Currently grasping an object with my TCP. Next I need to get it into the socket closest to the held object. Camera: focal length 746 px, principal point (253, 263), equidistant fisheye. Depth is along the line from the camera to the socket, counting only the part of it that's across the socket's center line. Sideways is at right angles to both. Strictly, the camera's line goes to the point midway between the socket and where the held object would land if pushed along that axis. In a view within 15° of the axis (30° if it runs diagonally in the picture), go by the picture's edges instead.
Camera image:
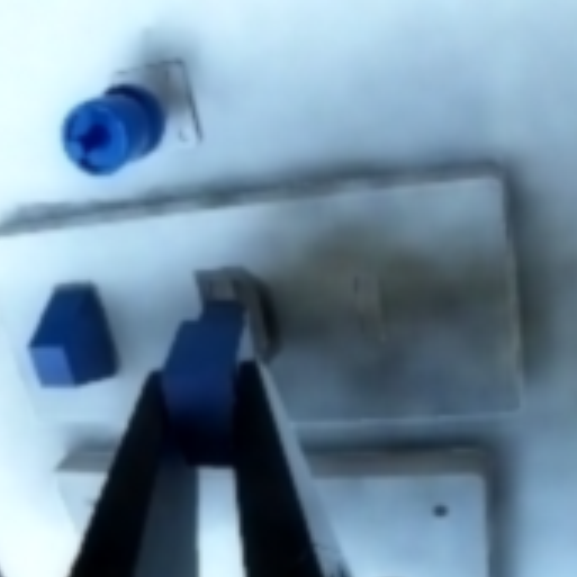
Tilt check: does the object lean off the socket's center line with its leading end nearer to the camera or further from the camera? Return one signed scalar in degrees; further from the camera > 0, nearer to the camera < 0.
-1
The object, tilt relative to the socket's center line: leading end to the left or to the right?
Left
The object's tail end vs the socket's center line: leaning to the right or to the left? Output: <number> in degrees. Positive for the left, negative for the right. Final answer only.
-10
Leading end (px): (231, 334)
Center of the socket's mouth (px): (240, 320)
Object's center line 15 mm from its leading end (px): (217, 381)
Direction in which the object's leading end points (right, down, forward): [0.14, -0.48, 0.86]
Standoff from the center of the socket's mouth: 6.7 mm
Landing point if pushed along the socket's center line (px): (241, 319)
